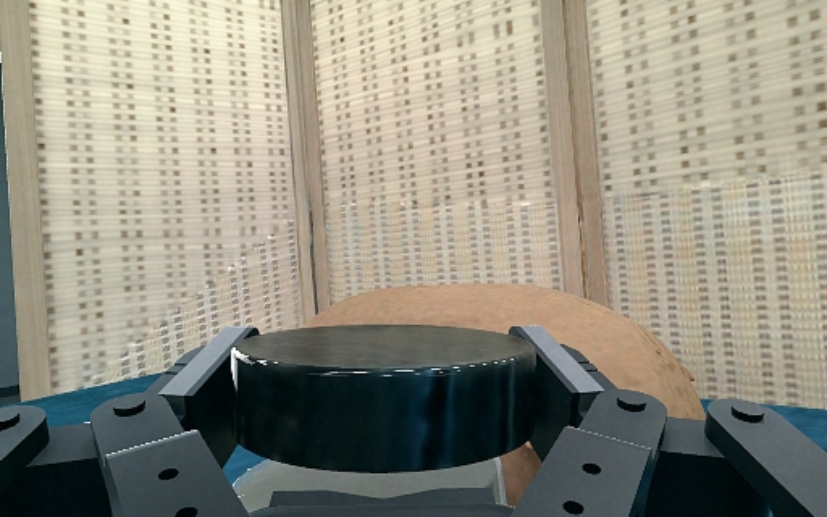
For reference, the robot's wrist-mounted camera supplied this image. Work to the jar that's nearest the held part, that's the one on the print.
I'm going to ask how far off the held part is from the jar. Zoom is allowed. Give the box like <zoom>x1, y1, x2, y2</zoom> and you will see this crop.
<zoom>150, 27, 640, 517</zoom>
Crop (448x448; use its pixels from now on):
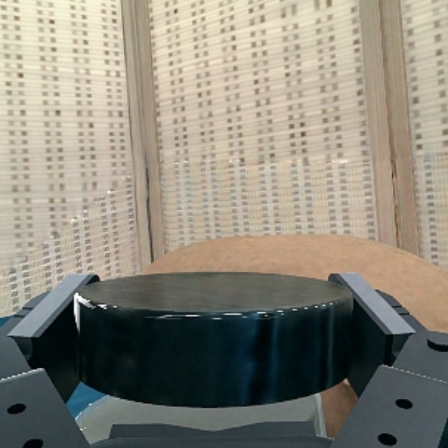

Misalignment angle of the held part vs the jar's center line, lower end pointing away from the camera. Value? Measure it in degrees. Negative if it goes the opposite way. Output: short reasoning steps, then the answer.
Lower end at (214, 359)
10 mm back along its center line: (214, 317)
If it were straight, that would be at (210, 317)
The difference has a component of 0.1 px closer to the camera
At about 0.8 px/mm, that's 0.1 / 0.8 = 0.1 mm
Its top leans asin(0.1 / 10) = 1° that way, so its lower end points farther from the camera
Final answer: 1

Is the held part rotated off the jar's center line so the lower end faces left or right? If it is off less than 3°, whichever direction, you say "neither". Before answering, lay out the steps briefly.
Lower end at (214, 359)
10 mm back along its center line: (214, 317)
If it were straight, that would be at (210, 317)
The difference has a component of 3.9 px right
At about 4.18 px/mm, that's 3.9 / 4.18 = 0.9 mm
Its top leans asin(0.9 / 10) = 5° that way, so its lower end points left
Final answer: left

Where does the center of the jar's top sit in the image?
(198, 403)

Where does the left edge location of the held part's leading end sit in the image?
(76, 362)

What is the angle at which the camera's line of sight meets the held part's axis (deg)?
74°

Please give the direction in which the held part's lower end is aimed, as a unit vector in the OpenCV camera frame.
[0.00, 1.00, 0.01]

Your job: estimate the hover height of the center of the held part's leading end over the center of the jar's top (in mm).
9.3 mm

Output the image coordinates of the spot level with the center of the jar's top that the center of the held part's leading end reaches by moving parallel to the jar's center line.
(218, 397)
